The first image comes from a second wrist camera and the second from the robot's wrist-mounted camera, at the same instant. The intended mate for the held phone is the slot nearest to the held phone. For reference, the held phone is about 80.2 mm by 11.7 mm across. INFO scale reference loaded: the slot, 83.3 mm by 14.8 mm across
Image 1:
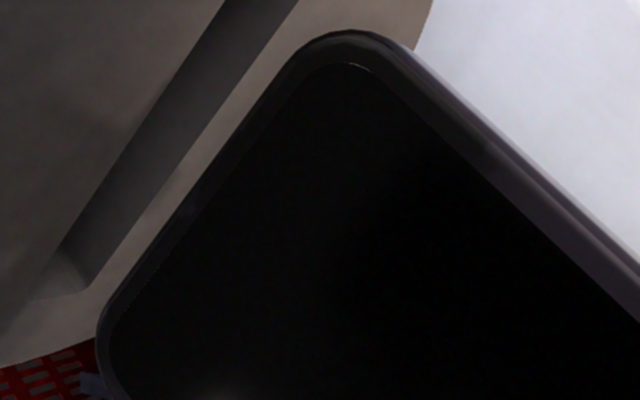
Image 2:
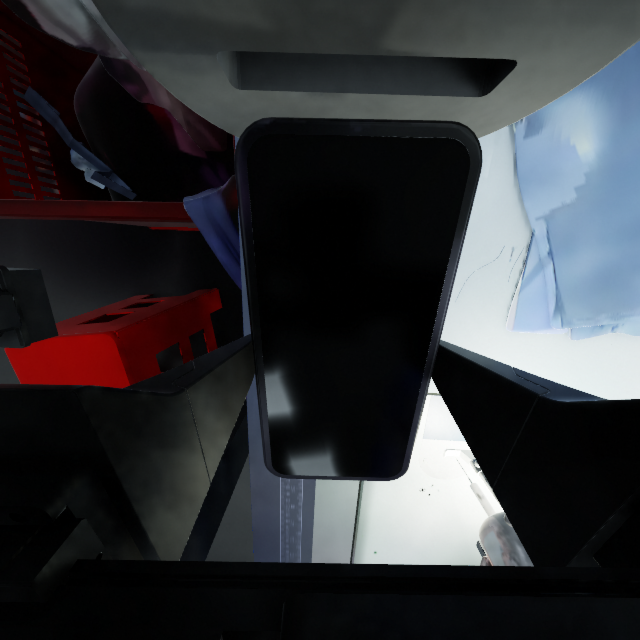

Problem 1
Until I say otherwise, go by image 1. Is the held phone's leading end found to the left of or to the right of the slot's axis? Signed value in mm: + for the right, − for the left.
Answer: +1.0
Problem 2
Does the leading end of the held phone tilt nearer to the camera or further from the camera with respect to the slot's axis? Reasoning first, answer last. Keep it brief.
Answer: Leading end at (203, 190)
30 mm back along its center line: (319, 321)
If it were straight, that would be at (307, 328)
The difference has a component of 3.6 px further from the camera
At about 1.36 px/mm, that's 3.6 / 1.36 = 2.6 mm
Its tail end leans asin(2.6 / 30) = 5° that way, so its leading end points nearer to the camera
=> Nearer
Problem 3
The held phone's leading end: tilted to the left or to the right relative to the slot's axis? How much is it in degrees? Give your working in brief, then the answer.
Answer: Leading end at (203, 190)
30 mm back along its center line: (319, 321)
If it were straight, that would be at (307, 328)
The difference has a component of 13.9 px to the right
At about 6.46 px/mm, that's 13.9 / 6.46 = 2.2 mm
Its tail end leans asin(2.2 / 30) = 4° that way, so its leading end points to the left
=> Left, 4°
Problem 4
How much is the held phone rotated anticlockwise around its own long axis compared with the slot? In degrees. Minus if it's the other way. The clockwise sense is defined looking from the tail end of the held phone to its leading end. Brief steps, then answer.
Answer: Across its leading end, its midline runs from (109, 314) to (320, 34)
Matched to the slot, that would run from (110, 313) to (319, 34)
So it's rolled about 1° clockwise
=> -1
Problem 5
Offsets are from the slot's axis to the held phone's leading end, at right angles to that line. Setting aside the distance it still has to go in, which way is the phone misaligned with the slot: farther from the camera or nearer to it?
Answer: Farther
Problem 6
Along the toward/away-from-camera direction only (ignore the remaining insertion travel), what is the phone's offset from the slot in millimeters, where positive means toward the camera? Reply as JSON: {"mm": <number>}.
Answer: {"mm": -1.4}
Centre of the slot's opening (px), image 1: (161, 145)
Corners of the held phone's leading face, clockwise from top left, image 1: (303, 28), (335, 40), (129, 307), (86, 321)
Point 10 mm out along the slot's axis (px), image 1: (192, 185)
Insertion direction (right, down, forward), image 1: [-0.60, -0.72, 0.35]
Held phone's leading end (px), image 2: (358, 124)
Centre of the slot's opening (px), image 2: (362, 76)
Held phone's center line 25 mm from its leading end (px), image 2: (352, 210)
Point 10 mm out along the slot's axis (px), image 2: (359, 116)
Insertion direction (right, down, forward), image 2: [0.04, -0.96, -0.26]
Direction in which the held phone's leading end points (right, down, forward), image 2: [0.02, -0.93, -0.37]
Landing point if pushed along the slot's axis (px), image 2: (361, 80)
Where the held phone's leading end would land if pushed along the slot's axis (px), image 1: (169, 145)
